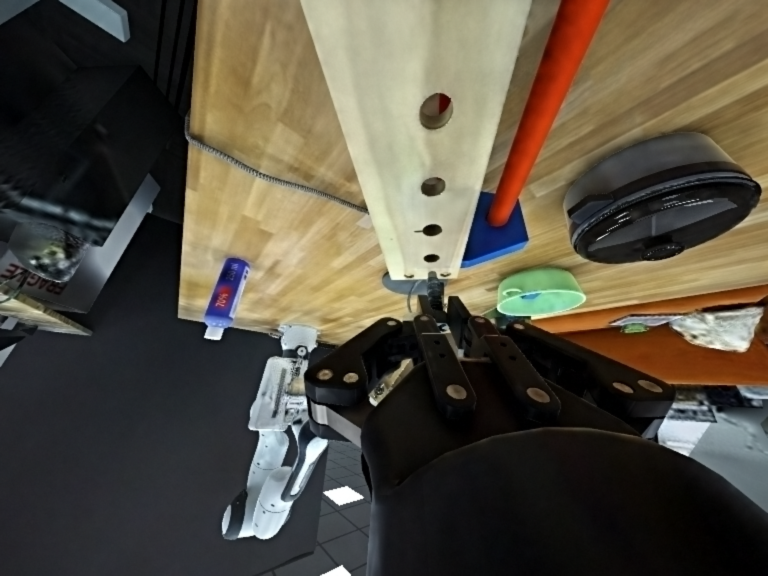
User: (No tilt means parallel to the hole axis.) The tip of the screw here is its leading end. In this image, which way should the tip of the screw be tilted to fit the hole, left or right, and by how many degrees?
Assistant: Right, 2.9 degrees
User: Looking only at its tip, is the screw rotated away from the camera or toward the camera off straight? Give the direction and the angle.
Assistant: Away from the camera, 12.1°
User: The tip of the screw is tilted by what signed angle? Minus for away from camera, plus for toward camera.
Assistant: -12.1°
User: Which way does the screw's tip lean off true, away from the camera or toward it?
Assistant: Away
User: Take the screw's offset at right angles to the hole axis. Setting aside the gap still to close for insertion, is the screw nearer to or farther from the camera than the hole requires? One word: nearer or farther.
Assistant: nearer
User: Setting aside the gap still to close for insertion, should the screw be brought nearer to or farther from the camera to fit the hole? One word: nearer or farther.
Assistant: farther
